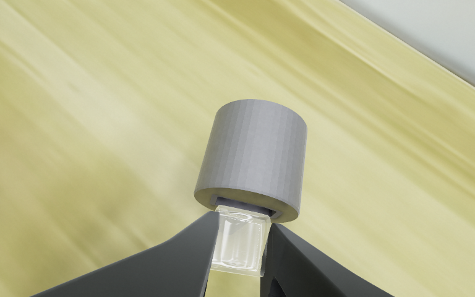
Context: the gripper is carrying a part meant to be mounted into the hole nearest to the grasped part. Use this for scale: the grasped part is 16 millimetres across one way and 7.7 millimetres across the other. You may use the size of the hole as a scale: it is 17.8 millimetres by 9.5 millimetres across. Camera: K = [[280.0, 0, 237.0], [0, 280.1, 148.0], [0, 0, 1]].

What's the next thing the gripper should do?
Tilt the part's back end 3 deg left, pivoting on its leading end. Twist it 5 deg counterclockwise, as seen from its back end. Shift the part 1.5 mm to the far side. Then guide it straight in.

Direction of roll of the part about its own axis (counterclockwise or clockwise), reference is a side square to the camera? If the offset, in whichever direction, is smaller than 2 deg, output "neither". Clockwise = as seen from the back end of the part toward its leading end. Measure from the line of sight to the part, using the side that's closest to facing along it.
clockwise

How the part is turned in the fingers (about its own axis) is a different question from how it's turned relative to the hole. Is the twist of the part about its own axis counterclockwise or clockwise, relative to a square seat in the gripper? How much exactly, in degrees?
6 deg clockwise
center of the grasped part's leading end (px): (243,211)
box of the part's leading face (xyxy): [215, 203, 270, 217]
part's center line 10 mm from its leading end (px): (238,247)
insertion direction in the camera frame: [0.19, -0.87, 0.45]
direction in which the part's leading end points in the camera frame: [0.14, -0.89, 0.43]
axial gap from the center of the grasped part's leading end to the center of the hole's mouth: 1.7 mm
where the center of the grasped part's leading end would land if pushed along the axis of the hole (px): (244,205)
